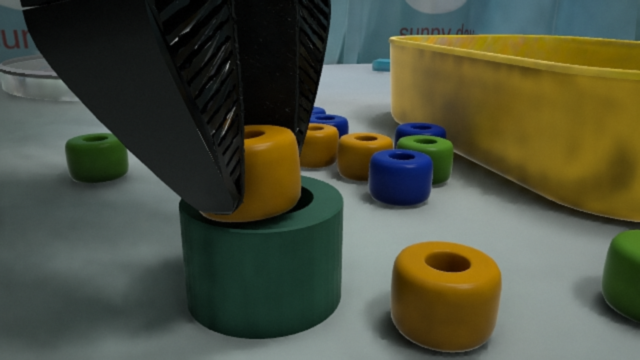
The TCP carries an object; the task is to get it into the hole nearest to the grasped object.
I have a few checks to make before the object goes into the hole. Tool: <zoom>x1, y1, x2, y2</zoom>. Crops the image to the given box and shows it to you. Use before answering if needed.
<zoom>120, 80, 400, 360</zoom>
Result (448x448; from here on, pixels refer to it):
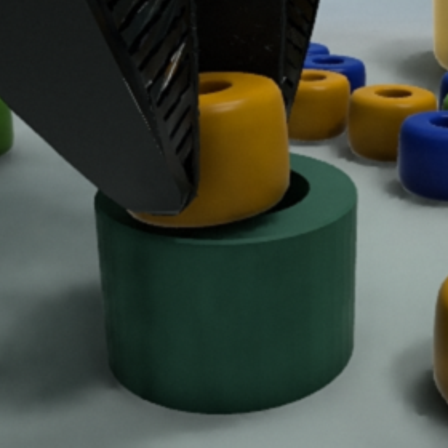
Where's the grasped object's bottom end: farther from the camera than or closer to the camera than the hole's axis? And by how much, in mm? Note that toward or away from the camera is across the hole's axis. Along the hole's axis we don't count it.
Closer, 9.3 mm
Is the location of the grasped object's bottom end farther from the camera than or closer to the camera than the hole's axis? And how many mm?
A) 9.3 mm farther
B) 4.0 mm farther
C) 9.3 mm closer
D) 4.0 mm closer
C
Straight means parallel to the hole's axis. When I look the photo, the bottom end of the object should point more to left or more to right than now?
left
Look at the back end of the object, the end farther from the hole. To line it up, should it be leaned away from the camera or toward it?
Toward it
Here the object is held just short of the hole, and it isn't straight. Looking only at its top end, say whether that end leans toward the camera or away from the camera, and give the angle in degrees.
Away from the camera, 2°
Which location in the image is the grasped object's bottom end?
(208, 200)
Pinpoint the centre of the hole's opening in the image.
(227, 187)
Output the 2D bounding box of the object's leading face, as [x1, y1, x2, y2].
[126, 174, 287, 231]
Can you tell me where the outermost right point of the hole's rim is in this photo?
(309, 184)
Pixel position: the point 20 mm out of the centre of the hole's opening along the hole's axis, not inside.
(224, 76)
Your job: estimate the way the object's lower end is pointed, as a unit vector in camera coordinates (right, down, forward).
[0.07, 0.95, 0.30]
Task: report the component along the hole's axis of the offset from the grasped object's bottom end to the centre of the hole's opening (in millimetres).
1.3 mm
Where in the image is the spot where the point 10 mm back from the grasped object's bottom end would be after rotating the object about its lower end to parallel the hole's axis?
(205, 142)
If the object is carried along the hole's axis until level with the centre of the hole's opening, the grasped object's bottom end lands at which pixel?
(208, 207)
